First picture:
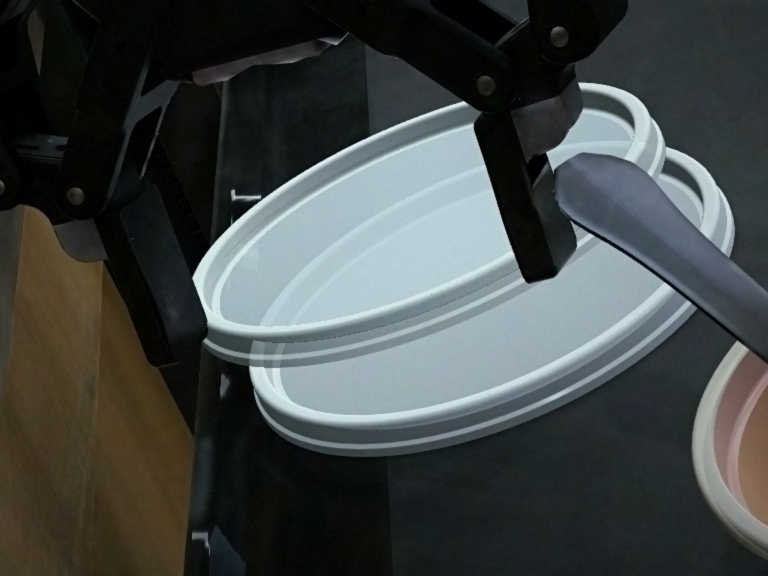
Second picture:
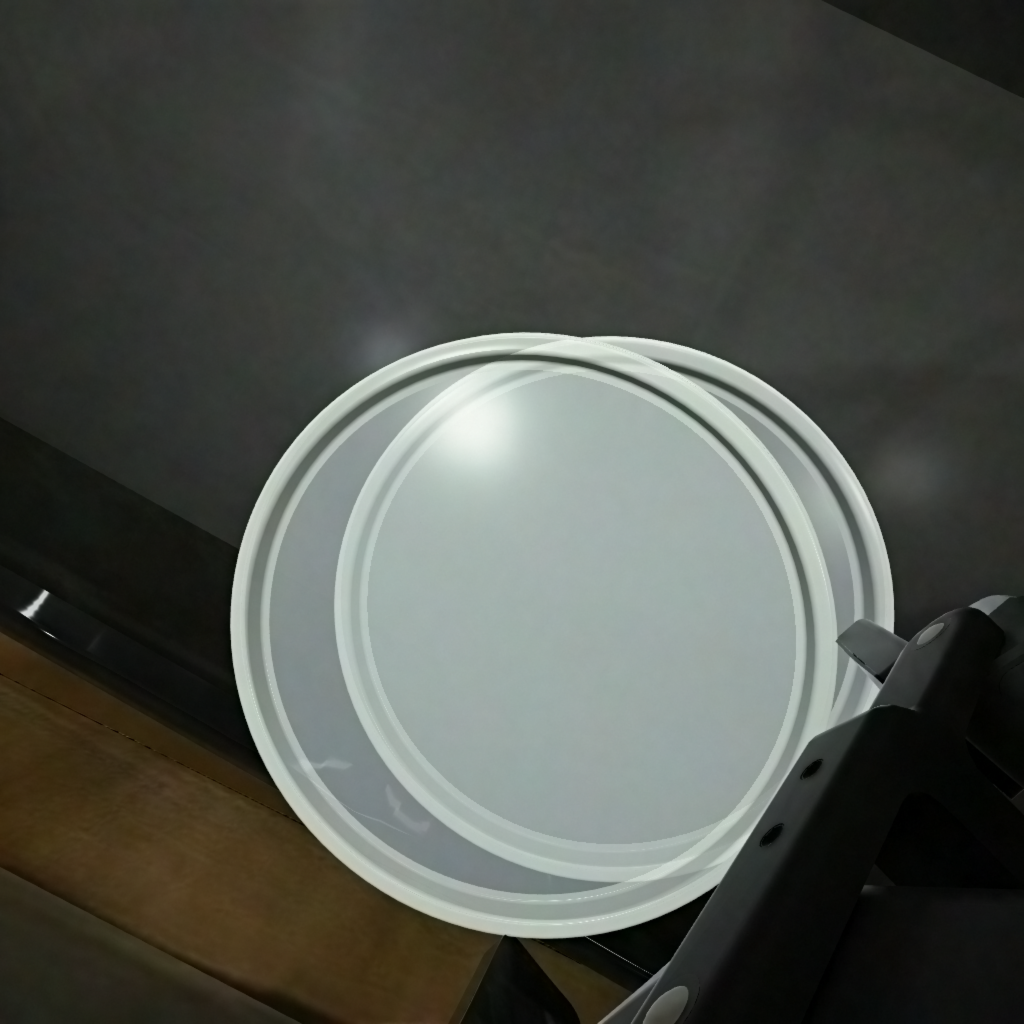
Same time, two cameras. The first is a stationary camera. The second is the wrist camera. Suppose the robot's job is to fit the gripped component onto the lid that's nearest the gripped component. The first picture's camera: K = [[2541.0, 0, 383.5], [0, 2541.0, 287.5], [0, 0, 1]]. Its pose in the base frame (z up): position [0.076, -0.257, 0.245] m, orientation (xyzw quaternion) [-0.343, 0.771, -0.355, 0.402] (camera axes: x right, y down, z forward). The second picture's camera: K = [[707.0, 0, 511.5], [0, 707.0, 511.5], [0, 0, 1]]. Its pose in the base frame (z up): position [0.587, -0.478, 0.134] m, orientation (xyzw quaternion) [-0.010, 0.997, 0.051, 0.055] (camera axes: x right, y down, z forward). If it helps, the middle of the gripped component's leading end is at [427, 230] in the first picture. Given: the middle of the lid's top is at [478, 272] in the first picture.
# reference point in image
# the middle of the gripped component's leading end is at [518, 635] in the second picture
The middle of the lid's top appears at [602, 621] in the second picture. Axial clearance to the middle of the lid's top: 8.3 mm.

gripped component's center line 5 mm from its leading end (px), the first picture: [419, 212]
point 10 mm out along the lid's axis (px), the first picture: [462, 237]
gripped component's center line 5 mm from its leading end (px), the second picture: [514, 641]
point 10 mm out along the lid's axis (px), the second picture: [602, 634]
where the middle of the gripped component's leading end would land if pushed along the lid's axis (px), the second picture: [522, 624]
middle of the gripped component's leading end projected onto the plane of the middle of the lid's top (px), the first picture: [440, 259]

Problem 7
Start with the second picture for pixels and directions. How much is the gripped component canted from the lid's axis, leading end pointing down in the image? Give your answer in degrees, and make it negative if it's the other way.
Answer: 1.6

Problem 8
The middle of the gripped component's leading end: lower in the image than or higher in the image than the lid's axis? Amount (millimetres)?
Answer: lower, 1 mm

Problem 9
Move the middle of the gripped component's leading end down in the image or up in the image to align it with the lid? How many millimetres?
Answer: up, 1 mm

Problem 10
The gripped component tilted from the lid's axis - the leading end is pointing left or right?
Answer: right

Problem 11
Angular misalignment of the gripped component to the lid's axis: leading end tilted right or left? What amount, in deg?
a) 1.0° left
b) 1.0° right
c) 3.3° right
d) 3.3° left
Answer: c

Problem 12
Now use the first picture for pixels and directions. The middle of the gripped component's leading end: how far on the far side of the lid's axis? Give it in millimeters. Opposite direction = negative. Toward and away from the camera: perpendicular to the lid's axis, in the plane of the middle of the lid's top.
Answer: 16

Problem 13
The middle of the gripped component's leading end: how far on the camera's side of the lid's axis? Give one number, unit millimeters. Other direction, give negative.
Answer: -16
